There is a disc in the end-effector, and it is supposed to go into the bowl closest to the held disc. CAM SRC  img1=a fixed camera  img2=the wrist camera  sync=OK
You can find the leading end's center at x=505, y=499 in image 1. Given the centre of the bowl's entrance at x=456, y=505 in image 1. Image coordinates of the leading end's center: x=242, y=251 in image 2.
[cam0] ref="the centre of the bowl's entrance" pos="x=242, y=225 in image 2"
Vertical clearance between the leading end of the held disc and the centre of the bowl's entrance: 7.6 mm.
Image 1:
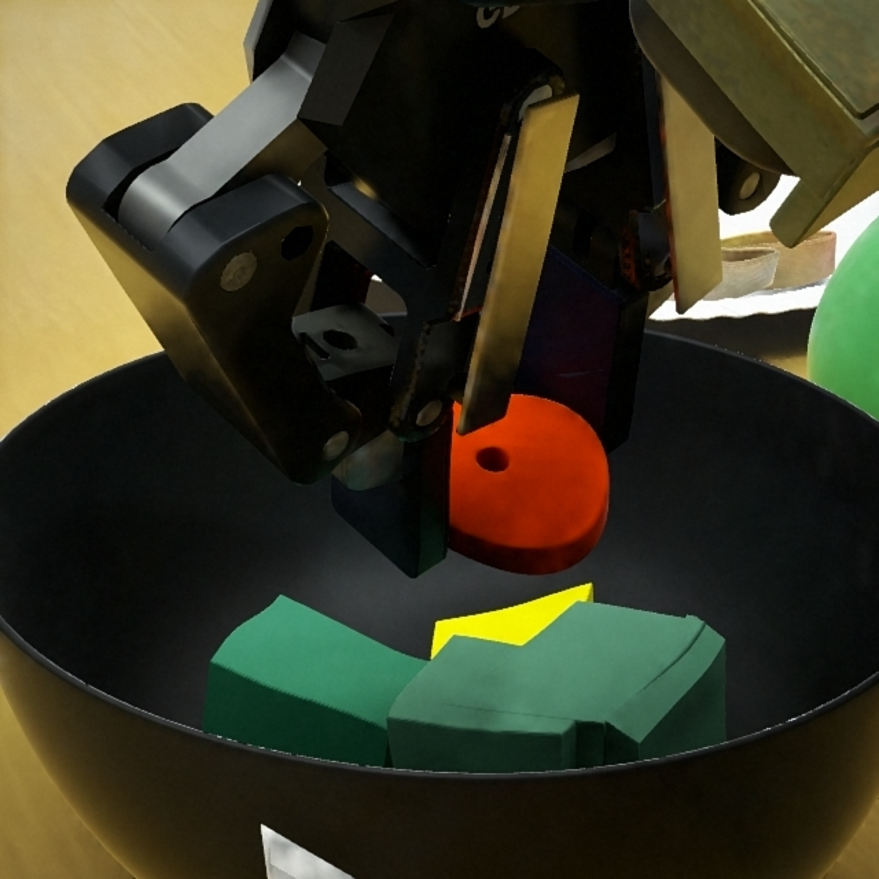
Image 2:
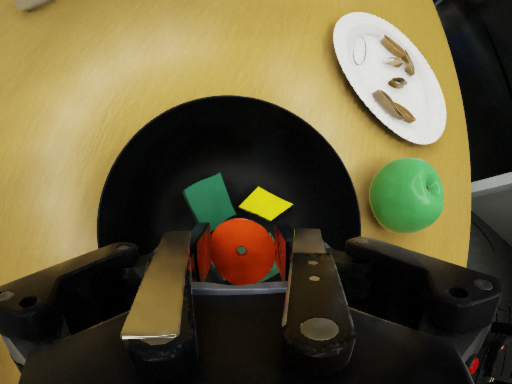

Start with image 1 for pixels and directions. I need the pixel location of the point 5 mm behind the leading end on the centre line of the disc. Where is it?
x=506, y=478
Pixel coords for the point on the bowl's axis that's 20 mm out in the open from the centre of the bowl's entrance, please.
x=459, y=400
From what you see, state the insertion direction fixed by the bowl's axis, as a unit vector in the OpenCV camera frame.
[-0.02, 0.90, 0.44]
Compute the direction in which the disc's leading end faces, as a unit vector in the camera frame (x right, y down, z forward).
[0.01, 0.69, 0.72]
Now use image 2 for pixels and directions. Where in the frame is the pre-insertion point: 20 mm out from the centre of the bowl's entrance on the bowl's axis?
x=251, y=223
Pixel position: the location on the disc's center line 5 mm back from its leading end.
x=242, y=254
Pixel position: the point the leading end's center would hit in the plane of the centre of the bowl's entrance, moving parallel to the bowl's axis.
x=240, y=250
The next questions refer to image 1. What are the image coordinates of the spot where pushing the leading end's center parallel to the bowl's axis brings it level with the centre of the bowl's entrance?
x=504, y=539
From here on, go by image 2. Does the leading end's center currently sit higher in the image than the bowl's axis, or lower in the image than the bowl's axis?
Lower
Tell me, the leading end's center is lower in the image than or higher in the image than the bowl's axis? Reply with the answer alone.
Lower
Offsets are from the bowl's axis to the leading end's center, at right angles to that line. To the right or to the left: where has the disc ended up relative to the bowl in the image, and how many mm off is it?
To the left, 1.4 mm
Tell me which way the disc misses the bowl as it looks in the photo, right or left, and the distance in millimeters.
Left, 1.4 millimeters
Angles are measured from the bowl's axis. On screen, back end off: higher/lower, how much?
Lower, 15°
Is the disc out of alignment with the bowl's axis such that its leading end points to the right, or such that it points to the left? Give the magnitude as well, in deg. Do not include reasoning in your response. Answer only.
Right, 14 degrees
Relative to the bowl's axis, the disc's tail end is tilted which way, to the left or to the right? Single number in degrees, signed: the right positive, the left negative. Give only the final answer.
-14
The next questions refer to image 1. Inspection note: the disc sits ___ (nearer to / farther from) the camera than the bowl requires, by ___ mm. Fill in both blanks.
Nearer to, 11.9 mm
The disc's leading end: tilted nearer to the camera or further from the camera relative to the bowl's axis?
Further
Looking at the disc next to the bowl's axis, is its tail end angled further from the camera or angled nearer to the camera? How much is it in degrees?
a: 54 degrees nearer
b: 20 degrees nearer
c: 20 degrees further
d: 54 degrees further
b
